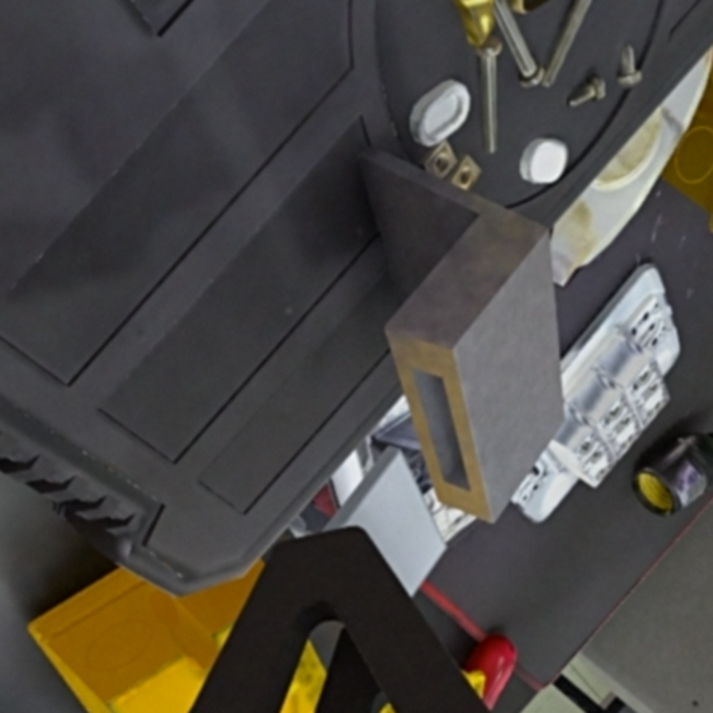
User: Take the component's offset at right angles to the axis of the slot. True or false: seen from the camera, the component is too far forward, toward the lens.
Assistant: True
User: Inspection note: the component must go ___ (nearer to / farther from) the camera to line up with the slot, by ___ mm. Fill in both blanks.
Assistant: Farther from, 2.4 mm
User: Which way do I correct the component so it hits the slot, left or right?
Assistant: left
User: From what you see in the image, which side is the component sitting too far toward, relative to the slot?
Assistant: The right
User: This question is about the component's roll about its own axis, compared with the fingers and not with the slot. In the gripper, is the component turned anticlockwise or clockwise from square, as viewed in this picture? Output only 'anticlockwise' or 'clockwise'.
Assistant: anticlockwise
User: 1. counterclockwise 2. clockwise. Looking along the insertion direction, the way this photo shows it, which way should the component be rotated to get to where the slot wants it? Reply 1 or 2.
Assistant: 2
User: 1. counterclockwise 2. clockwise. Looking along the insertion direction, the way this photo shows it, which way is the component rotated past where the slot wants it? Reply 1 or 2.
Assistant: 1
